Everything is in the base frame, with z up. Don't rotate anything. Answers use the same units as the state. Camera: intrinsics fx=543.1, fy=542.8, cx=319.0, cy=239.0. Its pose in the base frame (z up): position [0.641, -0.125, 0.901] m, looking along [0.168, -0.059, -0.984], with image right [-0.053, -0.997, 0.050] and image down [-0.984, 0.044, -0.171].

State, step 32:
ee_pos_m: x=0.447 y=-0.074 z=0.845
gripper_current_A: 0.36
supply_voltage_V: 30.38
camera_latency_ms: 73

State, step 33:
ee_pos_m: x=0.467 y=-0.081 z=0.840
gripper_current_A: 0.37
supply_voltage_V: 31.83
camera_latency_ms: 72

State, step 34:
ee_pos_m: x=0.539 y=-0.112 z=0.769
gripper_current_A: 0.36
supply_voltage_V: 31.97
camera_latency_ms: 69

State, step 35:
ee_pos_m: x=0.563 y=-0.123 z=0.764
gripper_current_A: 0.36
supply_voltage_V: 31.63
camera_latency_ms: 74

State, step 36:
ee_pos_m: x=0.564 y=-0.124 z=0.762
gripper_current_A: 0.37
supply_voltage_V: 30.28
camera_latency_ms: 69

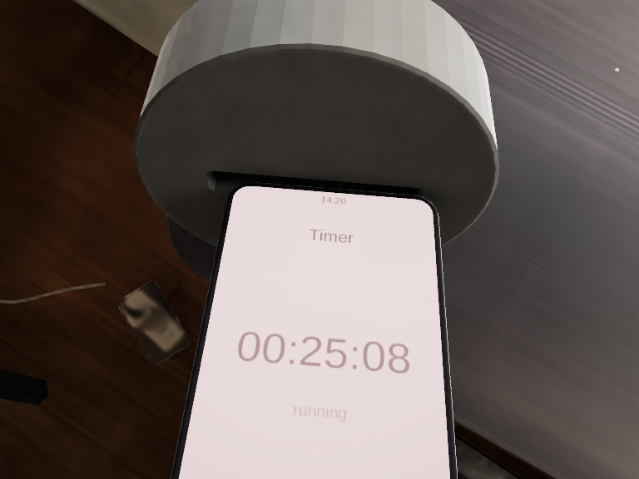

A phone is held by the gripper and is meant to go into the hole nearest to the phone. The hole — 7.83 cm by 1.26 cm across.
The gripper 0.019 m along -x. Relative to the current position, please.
x=-0.019 y=0.000 z=0.000
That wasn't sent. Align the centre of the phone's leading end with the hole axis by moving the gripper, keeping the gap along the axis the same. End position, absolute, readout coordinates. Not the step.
x=0.565 y=-0.117 z=0.762
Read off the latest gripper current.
0.37 A
